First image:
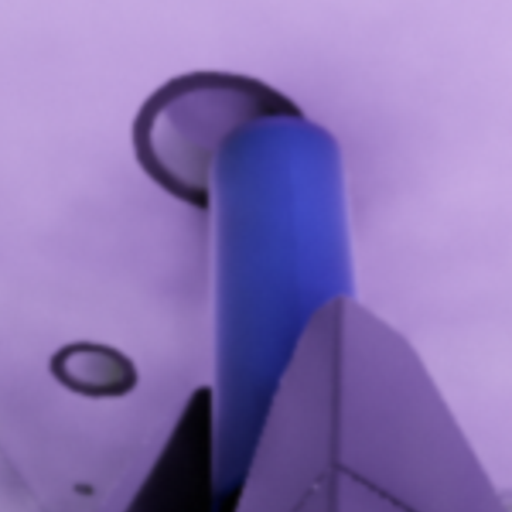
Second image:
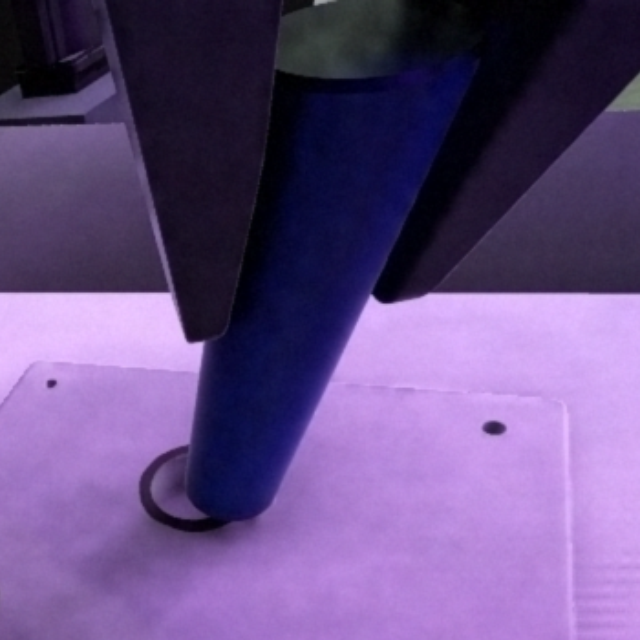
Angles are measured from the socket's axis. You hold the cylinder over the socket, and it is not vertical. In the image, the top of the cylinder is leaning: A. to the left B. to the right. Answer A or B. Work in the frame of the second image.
B
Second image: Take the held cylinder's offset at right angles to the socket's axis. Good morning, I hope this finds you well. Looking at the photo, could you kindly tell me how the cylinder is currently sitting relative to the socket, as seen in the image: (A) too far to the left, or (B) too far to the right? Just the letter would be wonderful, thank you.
B
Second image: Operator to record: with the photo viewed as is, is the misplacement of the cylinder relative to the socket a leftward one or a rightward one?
Rightward
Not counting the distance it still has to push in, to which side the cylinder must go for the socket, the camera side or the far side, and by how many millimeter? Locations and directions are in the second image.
To the far side, 3 mm.
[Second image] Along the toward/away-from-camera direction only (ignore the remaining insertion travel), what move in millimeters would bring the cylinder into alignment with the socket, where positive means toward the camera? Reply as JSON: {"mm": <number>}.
{"mm": -3}
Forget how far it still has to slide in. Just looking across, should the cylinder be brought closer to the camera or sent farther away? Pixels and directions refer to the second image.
farther away
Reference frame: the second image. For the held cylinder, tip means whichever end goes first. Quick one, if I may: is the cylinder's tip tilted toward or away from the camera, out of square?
Away
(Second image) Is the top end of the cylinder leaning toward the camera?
Yes
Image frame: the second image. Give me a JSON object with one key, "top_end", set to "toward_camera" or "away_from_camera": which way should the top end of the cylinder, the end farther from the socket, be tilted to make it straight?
{"top_end": "away_from_camera"}
